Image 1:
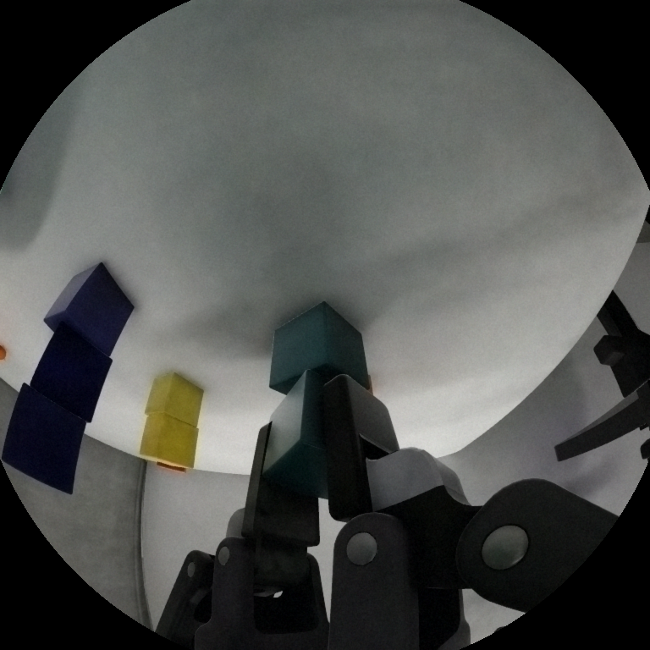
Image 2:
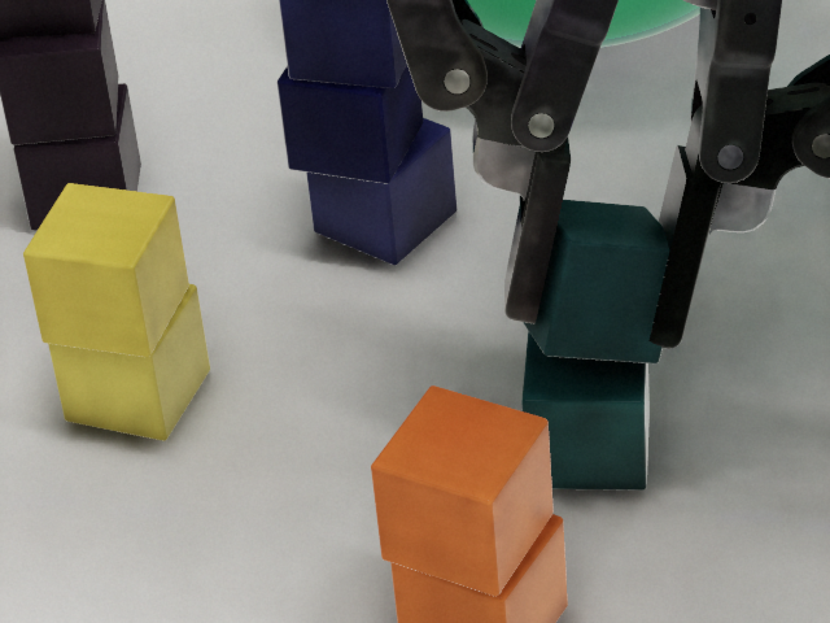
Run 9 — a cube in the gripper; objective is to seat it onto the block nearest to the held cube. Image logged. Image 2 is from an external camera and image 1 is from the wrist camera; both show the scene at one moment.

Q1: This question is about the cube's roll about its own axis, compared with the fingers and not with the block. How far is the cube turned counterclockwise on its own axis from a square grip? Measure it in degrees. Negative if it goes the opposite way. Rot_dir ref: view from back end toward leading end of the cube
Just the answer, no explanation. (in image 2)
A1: 14.8
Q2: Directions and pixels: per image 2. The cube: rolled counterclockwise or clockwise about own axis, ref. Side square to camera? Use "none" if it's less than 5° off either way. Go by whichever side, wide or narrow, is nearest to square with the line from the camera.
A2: counterclockwise
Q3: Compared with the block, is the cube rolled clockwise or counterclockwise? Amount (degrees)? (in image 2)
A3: 18.3° counterclockwise
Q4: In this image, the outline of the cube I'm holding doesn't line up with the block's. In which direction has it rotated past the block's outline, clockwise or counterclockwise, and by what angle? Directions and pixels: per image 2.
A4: Counterclockwise, 18.3°.
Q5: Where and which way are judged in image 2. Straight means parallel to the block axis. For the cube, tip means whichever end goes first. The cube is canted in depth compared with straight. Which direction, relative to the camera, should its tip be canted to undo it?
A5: Away from the camera
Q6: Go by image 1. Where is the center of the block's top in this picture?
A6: (320, 390)
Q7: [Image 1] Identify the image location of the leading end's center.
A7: (321, 409)
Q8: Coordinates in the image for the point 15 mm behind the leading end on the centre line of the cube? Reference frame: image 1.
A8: (321, 446)
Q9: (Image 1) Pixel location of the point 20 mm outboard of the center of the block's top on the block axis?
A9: (322, 447)
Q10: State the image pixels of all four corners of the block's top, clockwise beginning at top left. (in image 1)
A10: (267, 388), (327, 362), (371, 389), (315, 408)
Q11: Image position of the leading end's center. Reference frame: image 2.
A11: (584, 336)
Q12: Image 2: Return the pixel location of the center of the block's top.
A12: (585, 361)
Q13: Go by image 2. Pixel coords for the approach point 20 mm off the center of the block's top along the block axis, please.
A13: (582, 288)
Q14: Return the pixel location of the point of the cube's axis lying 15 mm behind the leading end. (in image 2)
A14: (598, 270)
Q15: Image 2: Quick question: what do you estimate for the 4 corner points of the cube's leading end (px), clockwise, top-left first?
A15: (510, 307), (621, 315), (659, 365), (544, 357)
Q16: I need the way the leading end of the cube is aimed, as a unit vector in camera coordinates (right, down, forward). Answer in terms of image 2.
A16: [-0.18, 0.91, 0.36]
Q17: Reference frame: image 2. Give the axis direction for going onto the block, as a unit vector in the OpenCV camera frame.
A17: [0.07, 0.77, 0.64]
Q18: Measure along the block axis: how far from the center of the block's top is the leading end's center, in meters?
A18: 0.0071 m
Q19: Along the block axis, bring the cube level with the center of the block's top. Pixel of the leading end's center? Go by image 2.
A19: (585, 361)
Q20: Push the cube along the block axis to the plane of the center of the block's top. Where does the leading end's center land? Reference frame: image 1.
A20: (320, 390)
